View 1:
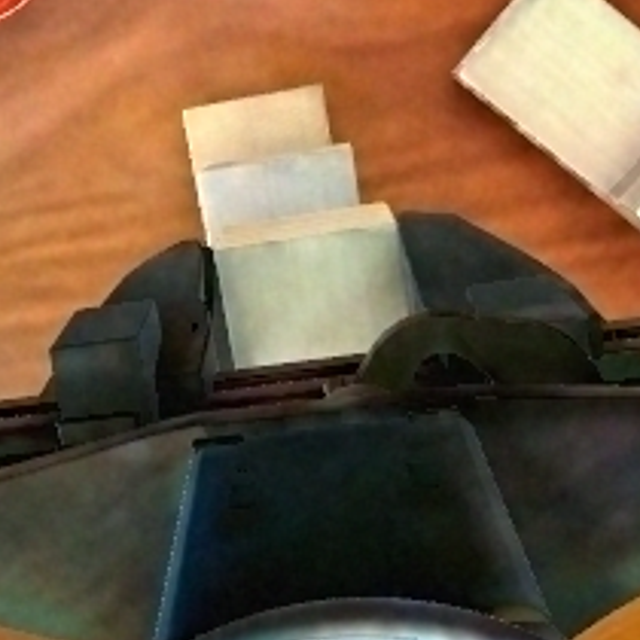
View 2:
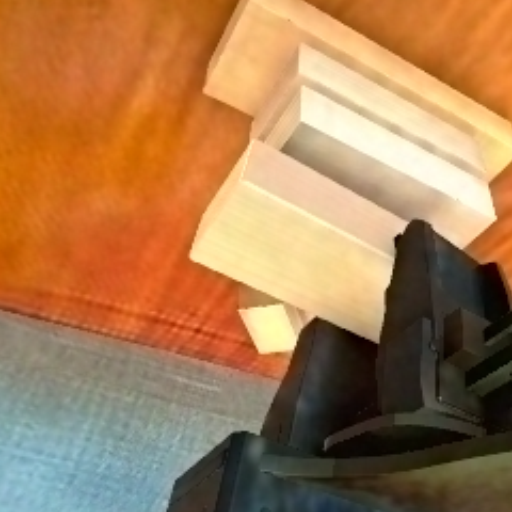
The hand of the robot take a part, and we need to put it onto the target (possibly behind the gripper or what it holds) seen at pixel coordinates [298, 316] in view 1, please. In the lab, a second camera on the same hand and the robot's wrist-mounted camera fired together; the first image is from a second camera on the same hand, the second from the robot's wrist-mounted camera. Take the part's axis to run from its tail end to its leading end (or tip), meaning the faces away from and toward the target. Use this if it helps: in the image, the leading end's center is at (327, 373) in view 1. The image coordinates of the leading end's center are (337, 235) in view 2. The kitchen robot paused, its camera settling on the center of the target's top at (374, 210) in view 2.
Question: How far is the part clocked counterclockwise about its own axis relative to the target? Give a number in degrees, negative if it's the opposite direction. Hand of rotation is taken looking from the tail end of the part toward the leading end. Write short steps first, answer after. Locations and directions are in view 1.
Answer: Across its leading end, its midline runs from (246, 384) to (409, 362)
Matched to the target, that would run from (246, 384) to (409, 362)
So it's rolled about 0°
Answer: 0
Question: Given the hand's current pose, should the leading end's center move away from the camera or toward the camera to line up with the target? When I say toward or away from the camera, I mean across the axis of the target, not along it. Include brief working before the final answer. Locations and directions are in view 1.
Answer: View 1: leading end at (327, 373), target at (298, 316)
View 2: leading end at (337, 235), target at (374, 210)
Let g be the gap along the axis, d the offset away from view 1's camera, and s the offset to the right in view 1
s ≈ 6.7 mm
In view 1 it looks 9.3 mm out along the axis: 0.26 g + 0.96 d - 0.07 s = 9.3
In view 2 it looks 5.4 mm out along the axis: 0.69 g - 0.57 d + 0.44 s = 5.4
Solving: g = 9.8 mm, d = 7.5 mm
Answer: toward
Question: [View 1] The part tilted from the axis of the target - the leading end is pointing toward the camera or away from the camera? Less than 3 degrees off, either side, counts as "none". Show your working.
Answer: If it were straight, the part would be seen about 18° from end-on
It's seen about 24° from end-on
Its tail end leans 24 - 18 = 6° away from the camera, so its leading end points toward the camera
Answer: toward
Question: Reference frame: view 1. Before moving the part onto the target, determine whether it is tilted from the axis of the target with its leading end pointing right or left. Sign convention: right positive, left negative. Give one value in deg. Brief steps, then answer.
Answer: Leading end at (327, 373)
10 mm back along its center line: (329, 397)
If it were straight, that would be at (326, 391)
The difference has a component of 4.2 px right
At about 5.84 px/mm, that's 4.2 / 5.84 = 0.7 mm
Its tail end leans asin(0.7 / 10) = 4° that way, so its leading end points left
Answer: -4
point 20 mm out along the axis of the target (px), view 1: (292, 345)
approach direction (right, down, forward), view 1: [0.13, -0.20, 0.97]
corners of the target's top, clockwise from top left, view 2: (300, 118), (498, 219), (430, 280), (243, 201)
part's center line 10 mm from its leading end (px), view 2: (333, 264)
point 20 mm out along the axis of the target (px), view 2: (379, 268)
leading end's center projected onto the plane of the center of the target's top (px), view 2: (336, 208)
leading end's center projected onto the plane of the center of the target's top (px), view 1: (328, 357)
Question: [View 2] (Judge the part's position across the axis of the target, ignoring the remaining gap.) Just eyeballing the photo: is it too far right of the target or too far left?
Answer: It's too far left.
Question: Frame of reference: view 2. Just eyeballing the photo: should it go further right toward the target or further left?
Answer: It should go further right.
